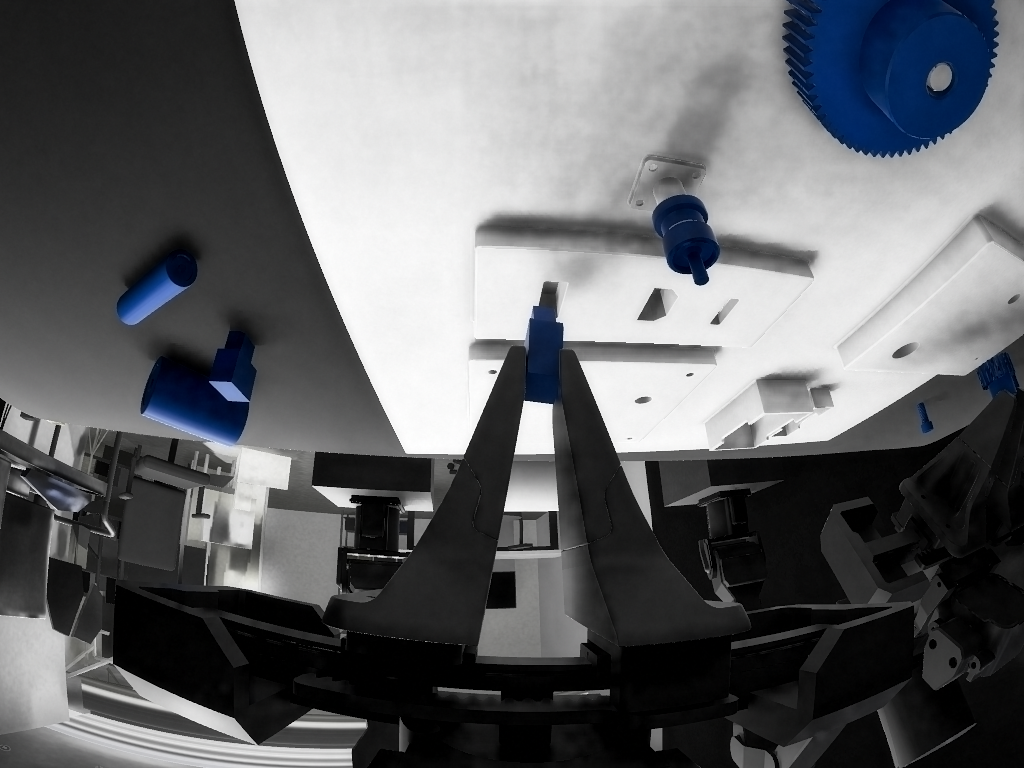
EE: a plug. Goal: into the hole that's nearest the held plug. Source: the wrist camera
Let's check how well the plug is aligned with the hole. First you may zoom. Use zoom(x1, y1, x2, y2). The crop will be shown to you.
zoom(410, 230, 670, 490)
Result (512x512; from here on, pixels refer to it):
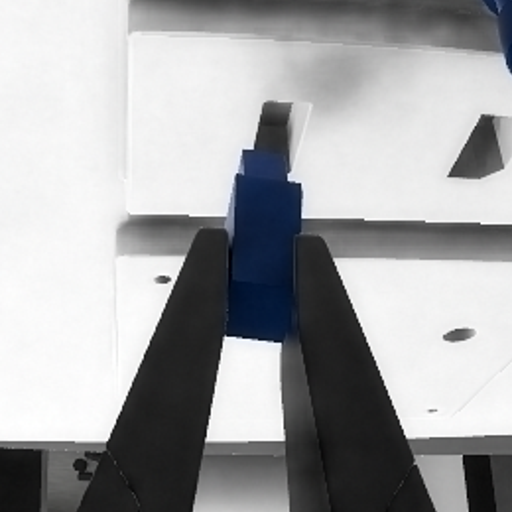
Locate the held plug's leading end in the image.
[252, 202]
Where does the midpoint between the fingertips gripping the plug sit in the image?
[250, 246]
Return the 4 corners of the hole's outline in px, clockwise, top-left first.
[264, 101], [312, 103], [291, 173], [248, 172]
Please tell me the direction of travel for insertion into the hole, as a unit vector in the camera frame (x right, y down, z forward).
[-0.03, -0.90, 0.43]
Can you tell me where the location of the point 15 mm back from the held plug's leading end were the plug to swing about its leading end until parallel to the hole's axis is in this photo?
[258, 289]
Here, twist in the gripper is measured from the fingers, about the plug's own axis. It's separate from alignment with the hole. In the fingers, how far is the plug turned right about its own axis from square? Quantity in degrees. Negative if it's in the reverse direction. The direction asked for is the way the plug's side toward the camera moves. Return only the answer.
6
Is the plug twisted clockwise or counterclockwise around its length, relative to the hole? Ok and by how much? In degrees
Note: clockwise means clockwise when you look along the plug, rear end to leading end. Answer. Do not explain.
4° clockwise
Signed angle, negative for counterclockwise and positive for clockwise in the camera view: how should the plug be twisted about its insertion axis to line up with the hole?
-4°
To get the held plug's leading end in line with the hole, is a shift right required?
yes
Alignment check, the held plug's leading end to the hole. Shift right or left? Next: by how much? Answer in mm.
4.9 mm right
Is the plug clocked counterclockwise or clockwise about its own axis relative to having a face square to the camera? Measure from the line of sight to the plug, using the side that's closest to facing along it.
clockwise
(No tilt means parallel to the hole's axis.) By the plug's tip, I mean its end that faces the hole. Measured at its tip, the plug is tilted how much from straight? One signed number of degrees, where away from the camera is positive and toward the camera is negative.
+25°
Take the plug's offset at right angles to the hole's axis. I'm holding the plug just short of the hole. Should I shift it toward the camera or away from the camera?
I should shift it away from the camera.
